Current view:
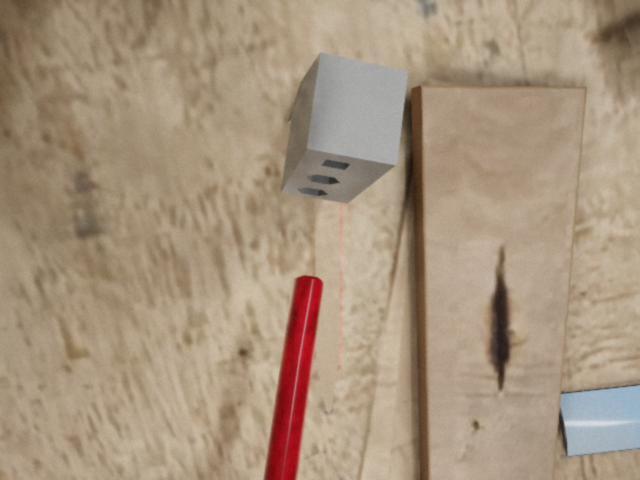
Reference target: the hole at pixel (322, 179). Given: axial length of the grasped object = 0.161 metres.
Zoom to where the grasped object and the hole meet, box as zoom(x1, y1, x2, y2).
zoom(150, 120, 460, 430)
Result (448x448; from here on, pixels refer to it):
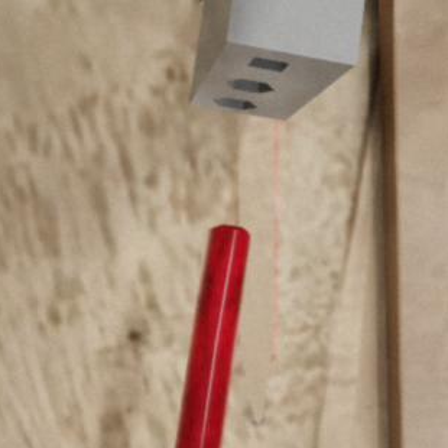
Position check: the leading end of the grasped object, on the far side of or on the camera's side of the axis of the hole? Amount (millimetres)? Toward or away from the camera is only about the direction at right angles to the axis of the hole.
9.5 mm to the camera's side
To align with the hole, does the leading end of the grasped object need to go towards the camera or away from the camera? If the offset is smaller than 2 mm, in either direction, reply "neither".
away
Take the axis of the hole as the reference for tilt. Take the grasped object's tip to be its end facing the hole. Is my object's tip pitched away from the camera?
Yes.
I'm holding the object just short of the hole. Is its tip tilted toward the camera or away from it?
Away from the camera.
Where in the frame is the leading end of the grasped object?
(229, 227)
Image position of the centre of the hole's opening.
(249, 86)
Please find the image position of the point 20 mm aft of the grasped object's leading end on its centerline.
(216, 320)
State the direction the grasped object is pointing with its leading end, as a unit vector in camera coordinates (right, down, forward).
[0.14, -0.96, 0.24]
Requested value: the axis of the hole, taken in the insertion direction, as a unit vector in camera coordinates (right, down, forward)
[0.13, -0.98, 0.15]
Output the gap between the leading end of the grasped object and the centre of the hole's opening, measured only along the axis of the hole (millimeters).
34.2
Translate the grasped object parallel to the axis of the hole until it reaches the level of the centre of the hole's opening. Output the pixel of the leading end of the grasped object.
(250, 75)
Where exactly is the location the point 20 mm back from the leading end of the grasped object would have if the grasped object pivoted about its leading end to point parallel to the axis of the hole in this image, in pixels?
(217, 320)
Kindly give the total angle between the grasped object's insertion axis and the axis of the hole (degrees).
6
